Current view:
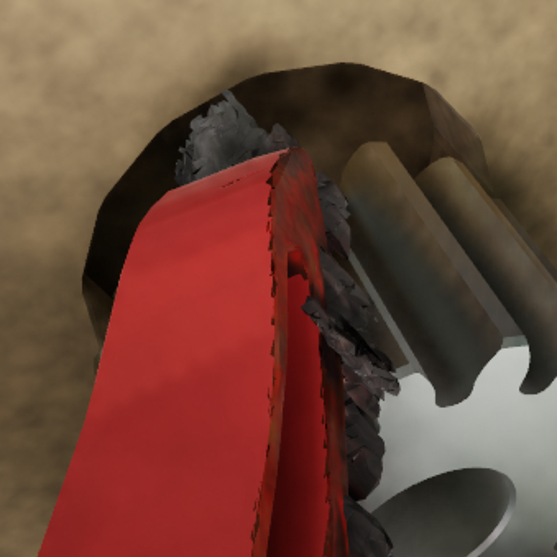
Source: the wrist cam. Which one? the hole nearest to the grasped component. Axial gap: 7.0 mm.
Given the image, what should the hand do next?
Tilt the grasped component's tail end 4° closer to the camera, pivoting on its leading end. Shift the grasped component 1.8 mm right and 2.1 mm closer to the camera. Then guide it straight in.
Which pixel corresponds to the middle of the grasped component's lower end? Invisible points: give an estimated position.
[319, 323]
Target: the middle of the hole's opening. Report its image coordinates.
[304, 257]
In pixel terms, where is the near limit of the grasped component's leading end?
[233, 175]
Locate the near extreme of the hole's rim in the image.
[214, 93]
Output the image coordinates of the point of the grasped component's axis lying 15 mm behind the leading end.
[379, 439]
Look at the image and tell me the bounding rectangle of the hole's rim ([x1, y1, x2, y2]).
[82, 65, 492, 417]
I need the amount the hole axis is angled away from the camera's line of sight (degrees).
41
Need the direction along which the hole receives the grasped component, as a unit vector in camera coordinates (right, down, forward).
[-0.41, -0.54, 0.73]
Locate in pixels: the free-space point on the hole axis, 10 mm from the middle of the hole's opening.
[339, 319]
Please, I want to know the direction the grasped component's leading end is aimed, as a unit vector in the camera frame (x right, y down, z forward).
[-0.42, -0.60, 0.68]
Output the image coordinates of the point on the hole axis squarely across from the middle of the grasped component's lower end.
[328, 299]
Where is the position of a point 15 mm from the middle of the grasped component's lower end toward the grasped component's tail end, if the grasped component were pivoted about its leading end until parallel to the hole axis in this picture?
[378, 431]
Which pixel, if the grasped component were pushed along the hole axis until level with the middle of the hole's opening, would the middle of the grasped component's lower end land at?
[295, 280]
